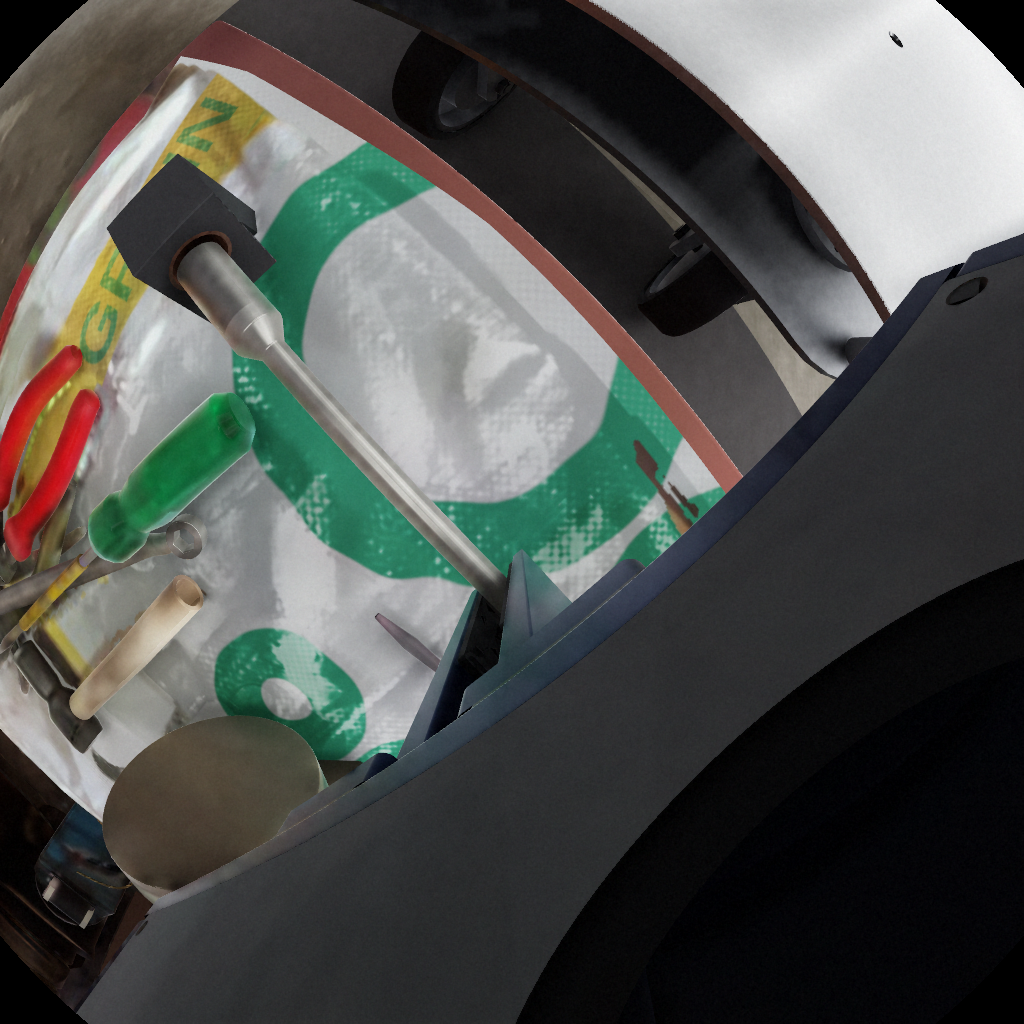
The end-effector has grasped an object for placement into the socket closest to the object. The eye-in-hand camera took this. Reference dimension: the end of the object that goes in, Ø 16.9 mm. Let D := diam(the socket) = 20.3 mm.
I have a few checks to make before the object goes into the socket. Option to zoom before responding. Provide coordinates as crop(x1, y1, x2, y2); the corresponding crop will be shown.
crop(90, 180, 310, 400)
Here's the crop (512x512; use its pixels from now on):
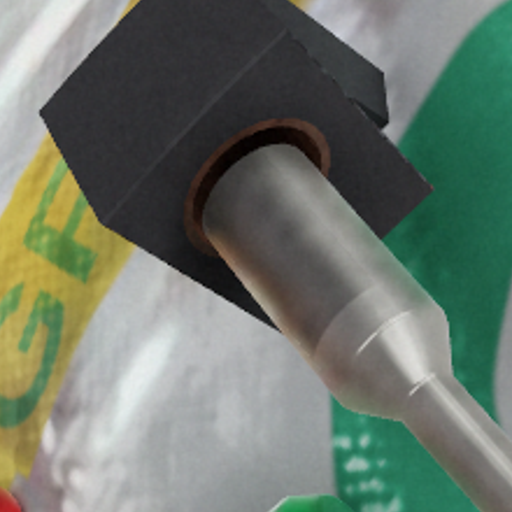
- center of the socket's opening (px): (257, 189)
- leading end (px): (253, 193)
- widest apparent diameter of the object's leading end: 128 px
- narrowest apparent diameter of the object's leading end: 73 px
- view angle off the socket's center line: 44°
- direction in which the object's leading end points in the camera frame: [-0.67, -0.72, -0.16]
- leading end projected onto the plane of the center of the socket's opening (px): (245, 183)

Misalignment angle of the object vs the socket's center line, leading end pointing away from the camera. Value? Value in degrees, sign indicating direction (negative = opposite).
-6

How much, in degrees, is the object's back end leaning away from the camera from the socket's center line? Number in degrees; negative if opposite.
+6

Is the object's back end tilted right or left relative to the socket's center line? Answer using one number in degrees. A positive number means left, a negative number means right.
-1

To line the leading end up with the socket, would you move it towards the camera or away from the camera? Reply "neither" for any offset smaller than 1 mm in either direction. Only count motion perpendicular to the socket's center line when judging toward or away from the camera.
away

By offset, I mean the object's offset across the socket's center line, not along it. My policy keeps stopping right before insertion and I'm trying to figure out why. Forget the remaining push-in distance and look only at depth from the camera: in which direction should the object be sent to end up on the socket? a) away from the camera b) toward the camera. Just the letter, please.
a
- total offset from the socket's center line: 3 mm
